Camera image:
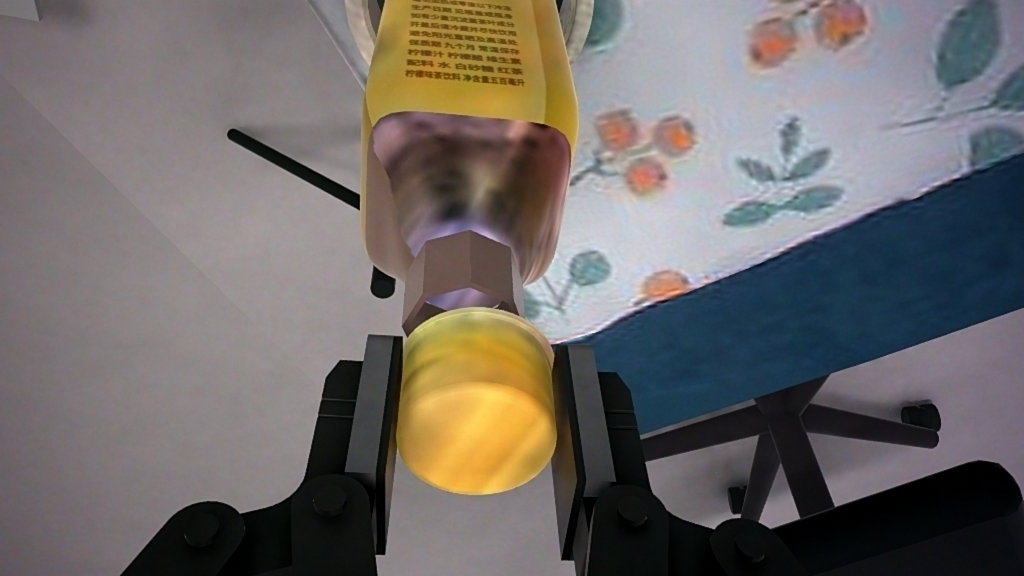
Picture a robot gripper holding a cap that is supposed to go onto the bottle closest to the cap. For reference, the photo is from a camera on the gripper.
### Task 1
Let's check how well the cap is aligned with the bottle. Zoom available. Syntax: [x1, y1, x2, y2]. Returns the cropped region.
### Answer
[320, 170, 620, 470]
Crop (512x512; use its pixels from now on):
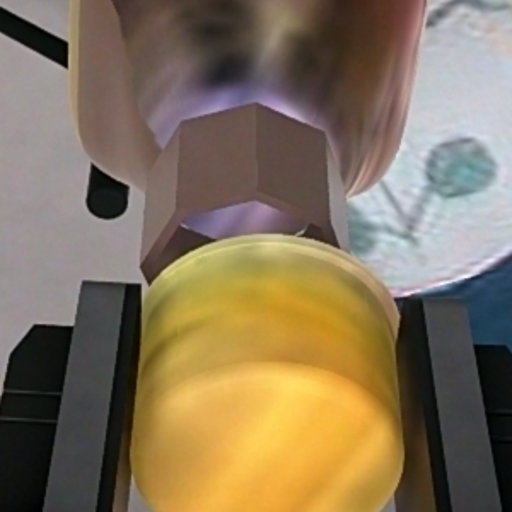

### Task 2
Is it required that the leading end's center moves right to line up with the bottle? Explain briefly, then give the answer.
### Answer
Leading end at (268, 335), bottle at (246, 273)
Gap along the axis ≈ 9.2 mm
Pushed straight on, it lands at (267, 284)
Its miss has a component of 21.4 px right
Scale that way ≈ 7.9 px/mm
Offset = 21.4 / 7.9 = 2.7 mm
So: no

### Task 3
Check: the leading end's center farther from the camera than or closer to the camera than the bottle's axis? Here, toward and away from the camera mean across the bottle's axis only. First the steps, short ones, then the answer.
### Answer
Leading end at (268, 335), bottle at (246, 273)
Gap along the axis ≈ 9.2 mm
Pushed straight on, it lands at (267, 284)
Its miss has a component of 11.0 px farther from the camera
Scale that way ≈ 5.87 px/mm
Offset = 11.0 / 5.87 = 1.9 mm
So: farther

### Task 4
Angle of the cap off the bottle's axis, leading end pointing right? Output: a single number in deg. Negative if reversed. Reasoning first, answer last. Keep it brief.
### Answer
Leading end at (268, 335)
20 mm back along its center line: (268, 458)
If it were straight, that would be at (269, 459)
The difference has a component of 1.1 px left
At about 8.93 px/mm, that's 1.1 / 8.93 = 0.1 mm
Its tail end leans asin(0.1 / 20) = 0° that way
So: 0

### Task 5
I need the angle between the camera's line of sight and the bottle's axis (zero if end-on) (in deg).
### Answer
42

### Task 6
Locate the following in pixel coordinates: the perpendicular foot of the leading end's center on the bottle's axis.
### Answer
(245, 324)
